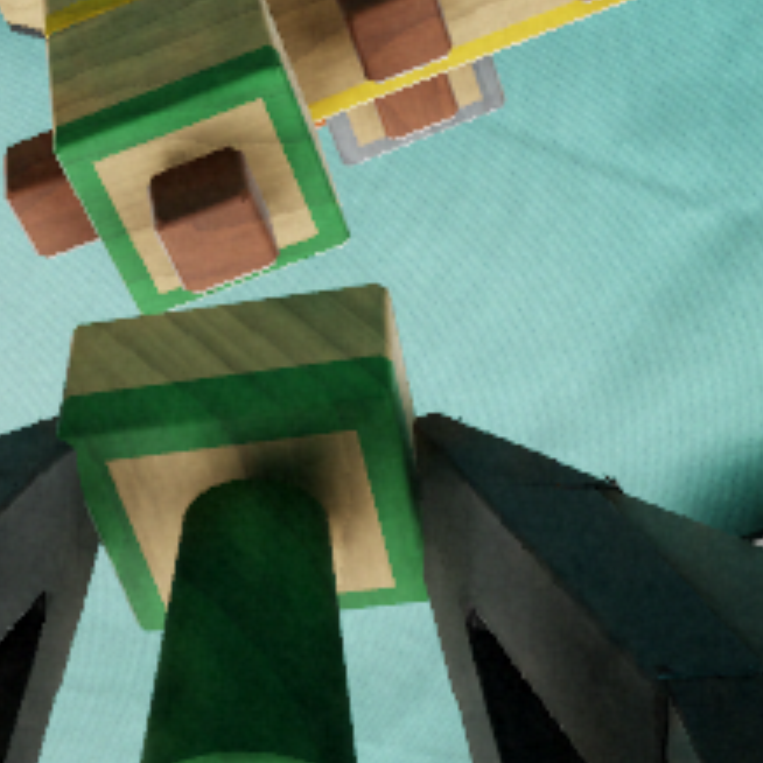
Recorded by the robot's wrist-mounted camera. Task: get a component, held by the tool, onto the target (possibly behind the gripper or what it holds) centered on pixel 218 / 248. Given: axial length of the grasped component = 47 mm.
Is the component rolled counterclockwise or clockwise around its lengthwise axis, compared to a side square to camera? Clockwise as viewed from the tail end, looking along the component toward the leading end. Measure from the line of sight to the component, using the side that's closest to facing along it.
Counterclockwise
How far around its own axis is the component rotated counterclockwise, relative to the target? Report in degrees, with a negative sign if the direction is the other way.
-8
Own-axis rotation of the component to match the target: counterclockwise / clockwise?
Counterclockwise
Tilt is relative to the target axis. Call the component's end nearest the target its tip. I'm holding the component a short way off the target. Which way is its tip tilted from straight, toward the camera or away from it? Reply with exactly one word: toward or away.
toward
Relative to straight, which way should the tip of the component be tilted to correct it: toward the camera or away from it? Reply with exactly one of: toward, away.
away
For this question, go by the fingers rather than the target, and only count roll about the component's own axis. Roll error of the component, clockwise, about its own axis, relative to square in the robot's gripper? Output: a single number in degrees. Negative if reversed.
-12
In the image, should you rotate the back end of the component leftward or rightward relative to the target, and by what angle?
Rightward, 10°
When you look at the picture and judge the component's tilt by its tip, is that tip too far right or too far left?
The tip is too far right.
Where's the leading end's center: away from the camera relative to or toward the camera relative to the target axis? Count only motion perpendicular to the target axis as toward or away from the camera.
Toward
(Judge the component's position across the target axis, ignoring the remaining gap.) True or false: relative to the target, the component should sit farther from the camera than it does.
True
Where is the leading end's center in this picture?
(259, 406)
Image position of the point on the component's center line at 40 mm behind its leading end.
(249, 749)
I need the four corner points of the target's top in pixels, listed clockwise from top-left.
(154, 228), (248, 192), (281, 266), (190, 301)
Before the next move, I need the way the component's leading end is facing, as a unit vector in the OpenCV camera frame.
[0.01, -0.68, 0.73]
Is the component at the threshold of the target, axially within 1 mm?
No
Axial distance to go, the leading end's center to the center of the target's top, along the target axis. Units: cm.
4.2 cm
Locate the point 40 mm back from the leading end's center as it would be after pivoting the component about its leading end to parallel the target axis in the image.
(326, 718)
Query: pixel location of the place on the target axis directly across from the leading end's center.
(266, 475)
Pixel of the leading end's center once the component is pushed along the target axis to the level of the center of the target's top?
(211, 184)
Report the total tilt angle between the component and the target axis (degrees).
11°
